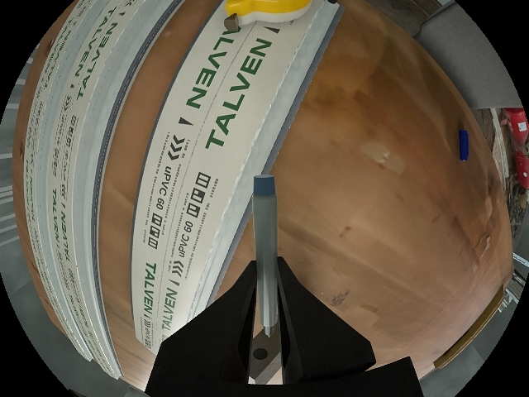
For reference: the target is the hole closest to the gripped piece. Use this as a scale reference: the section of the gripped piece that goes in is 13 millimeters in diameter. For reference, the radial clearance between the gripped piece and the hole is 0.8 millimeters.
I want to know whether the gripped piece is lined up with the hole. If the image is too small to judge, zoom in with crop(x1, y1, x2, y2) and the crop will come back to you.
crop(230, 280, 330, 380)
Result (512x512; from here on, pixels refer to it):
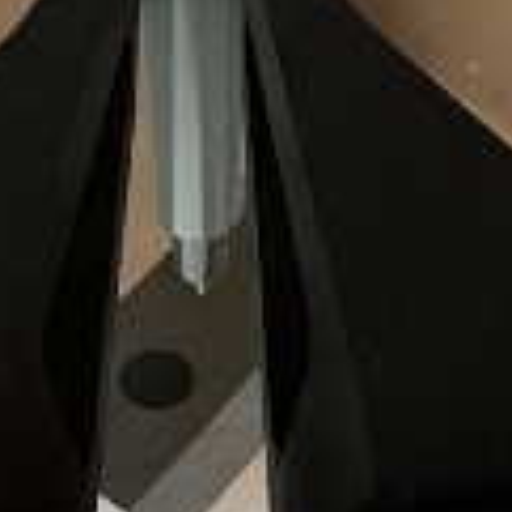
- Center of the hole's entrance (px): (157, 379)
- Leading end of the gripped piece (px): (201, 289)
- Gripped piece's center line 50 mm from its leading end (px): (195, 92)
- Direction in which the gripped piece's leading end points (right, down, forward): [0.03, 0.97, 0.26]
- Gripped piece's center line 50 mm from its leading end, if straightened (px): (202, 92)
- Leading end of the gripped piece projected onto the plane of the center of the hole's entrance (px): (200, 386)
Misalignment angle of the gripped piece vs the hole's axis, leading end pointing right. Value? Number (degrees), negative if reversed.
+1
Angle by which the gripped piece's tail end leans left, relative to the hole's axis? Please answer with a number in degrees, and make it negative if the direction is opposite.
+1
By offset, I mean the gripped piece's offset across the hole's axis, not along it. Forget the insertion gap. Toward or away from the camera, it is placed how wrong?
Too much toward the camera
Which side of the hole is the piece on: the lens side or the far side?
the lens side
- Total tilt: 1 degree
